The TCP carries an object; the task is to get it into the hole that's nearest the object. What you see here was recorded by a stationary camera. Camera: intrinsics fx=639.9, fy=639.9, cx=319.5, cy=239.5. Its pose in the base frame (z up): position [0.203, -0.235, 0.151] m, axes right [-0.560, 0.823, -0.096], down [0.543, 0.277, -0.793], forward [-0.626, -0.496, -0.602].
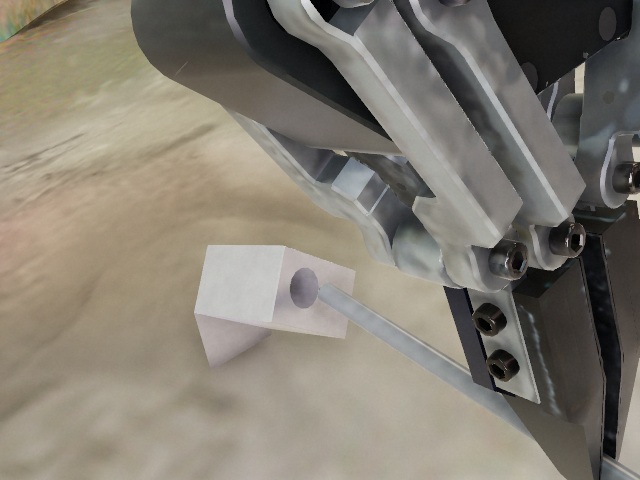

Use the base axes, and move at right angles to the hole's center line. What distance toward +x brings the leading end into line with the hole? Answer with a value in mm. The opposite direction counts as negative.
4.0
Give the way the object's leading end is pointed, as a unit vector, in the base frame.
[-0.23, -0.97, -0.01]
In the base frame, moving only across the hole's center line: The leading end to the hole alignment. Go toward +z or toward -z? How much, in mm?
+z, 3.2 mm
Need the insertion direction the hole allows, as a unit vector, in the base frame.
[0.00, -0.94, -0.33]
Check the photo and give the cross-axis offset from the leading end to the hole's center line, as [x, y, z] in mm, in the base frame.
[4.0, -1.1, 3.2]
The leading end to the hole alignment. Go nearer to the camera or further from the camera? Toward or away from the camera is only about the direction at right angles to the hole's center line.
Nearer
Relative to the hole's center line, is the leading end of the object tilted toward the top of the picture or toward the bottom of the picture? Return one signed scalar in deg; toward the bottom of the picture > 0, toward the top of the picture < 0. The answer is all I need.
-22
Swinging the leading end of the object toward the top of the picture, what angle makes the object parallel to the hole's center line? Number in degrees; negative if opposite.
-22
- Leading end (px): [322, 290]
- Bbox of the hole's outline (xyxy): [289, 267, 318, 308]
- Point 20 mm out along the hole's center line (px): [359, 291]
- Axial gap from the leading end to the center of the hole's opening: 2.3 mm
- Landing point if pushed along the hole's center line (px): [316, 289]
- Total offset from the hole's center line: 5.2 mm
